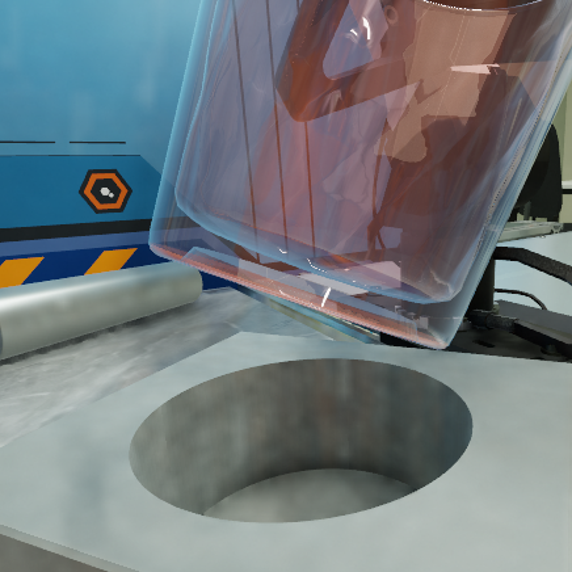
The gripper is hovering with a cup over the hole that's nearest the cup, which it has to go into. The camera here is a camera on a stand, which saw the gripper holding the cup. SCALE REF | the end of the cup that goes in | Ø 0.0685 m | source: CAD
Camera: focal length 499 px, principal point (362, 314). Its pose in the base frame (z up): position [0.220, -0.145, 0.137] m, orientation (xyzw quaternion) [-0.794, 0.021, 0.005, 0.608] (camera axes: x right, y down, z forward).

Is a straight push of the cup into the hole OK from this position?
No. Tilt the cup's tail end 23 deg to the left and 14 deg toward the viewer, pivoting on its lower end. Move the cup 0.6 mm to the left and 0.9 mm toward the viewer. Then slide it straight in.

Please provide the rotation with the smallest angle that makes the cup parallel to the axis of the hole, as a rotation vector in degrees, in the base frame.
[16, -21, 0]

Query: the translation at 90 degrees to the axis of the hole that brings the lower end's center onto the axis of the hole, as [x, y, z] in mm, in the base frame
[-0.5, -0.9, 0.0]

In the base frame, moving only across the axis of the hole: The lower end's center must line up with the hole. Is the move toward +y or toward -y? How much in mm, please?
-y, 0.9 mm

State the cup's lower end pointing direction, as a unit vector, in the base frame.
[-0.36, -0.26, -0.90]
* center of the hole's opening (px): (306, 414)
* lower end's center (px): (301, 304)
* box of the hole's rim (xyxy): [129, 358, 472, 522]
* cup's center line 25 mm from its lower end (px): (341, 188)
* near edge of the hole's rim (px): (313, 520)
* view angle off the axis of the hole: 64 deg
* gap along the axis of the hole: 24.1 mm
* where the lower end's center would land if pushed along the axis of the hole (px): (309, 412)
